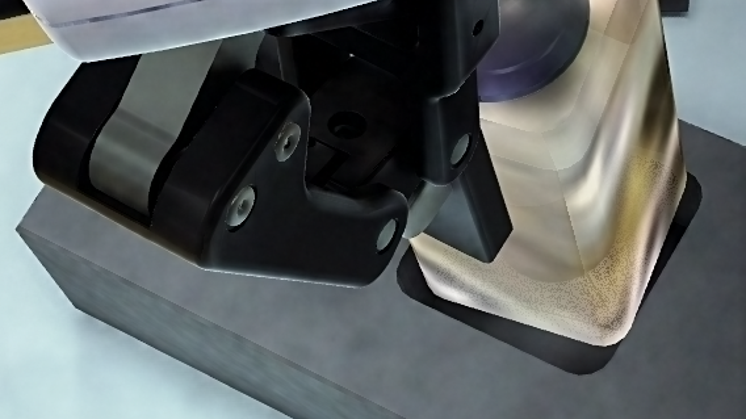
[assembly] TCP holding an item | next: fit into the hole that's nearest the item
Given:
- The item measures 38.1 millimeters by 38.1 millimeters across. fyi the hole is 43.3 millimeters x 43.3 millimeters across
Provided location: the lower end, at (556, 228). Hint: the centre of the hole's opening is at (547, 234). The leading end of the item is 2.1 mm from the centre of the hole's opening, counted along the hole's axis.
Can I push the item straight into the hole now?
Not yet. Twist the item 8 degrees clockwise, as seen from its tail end. Then guide it straight in.
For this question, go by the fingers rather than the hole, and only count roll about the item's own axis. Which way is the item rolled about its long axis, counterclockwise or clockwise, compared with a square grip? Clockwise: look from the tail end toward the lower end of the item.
counterclockwise
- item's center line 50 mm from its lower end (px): (520, 102)
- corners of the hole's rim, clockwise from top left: (502, 92), (713, 182), (595, 385), (384, 285)
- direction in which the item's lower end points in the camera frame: [0.23, 0.39, 0.89]
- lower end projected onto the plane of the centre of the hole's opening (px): (558, 233)
